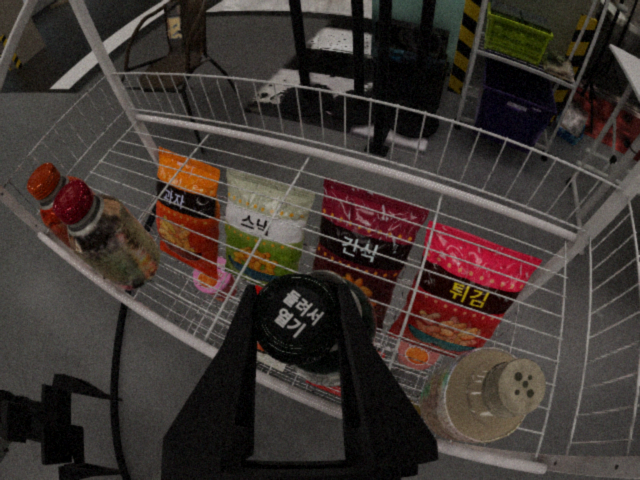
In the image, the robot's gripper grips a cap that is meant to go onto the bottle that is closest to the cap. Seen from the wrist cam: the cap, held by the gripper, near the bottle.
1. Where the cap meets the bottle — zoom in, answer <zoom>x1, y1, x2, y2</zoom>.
<zoom>200, 210, 440, 450</zoom>
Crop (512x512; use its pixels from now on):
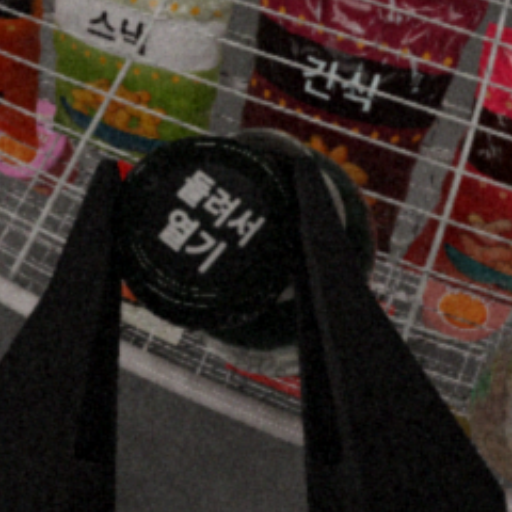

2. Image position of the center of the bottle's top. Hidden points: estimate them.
(255, 188)

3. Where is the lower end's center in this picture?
(206, 243)

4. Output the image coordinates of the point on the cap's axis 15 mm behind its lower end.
(206, 222)

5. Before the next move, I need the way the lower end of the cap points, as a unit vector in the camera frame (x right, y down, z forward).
[-0.06, 0.49, 0.87]

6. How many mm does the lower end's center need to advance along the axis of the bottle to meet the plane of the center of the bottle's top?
12 mm

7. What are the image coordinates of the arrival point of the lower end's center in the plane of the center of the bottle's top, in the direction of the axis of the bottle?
(214, 257)

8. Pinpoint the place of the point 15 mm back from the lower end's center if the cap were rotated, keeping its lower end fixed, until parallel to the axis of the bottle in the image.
(195, 222)

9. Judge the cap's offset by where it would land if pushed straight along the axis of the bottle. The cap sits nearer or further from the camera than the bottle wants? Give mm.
Nearer, 13 mm.

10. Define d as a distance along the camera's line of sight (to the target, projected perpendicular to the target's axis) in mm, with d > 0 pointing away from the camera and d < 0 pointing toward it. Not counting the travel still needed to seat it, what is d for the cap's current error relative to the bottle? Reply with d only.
-13

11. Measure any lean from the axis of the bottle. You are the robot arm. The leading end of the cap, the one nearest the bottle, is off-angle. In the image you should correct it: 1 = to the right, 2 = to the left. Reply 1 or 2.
1
